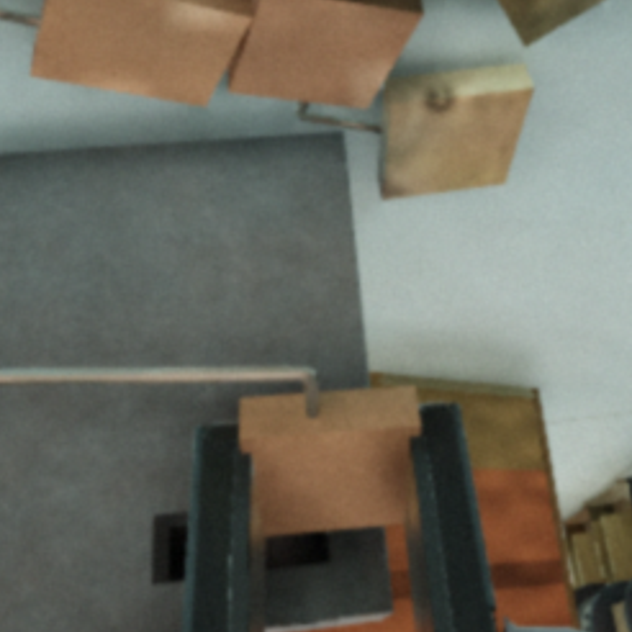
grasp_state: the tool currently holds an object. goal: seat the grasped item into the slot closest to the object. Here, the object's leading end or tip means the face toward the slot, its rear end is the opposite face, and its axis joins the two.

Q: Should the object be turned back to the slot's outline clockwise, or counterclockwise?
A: counterclockwise
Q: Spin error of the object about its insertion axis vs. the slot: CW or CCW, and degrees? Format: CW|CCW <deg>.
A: CW 2
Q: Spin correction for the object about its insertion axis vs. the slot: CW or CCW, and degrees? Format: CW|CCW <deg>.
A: CCW 2
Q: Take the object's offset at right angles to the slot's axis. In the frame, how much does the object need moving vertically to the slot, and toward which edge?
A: 3 mm, toward the bottom edge
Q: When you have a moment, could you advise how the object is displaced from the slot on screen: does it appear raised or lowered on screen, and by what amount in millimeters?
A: Raised, 3 mm
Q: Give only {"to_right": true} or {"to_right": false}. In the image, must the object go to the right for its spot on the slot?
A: {"to_right": false}
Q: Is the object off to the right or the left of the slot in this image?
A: The right
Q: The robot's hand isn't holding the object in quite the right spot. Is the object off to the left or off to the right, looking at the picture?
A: It's off to the right.
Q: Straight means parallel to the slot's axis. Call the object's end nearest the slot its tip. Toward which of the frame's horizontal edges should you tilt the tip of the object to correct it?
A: Toward the top edge
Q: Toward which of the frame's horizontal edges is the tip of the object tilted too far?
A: Toward the bottom edge
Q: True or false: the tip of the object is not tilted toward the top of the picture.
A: True
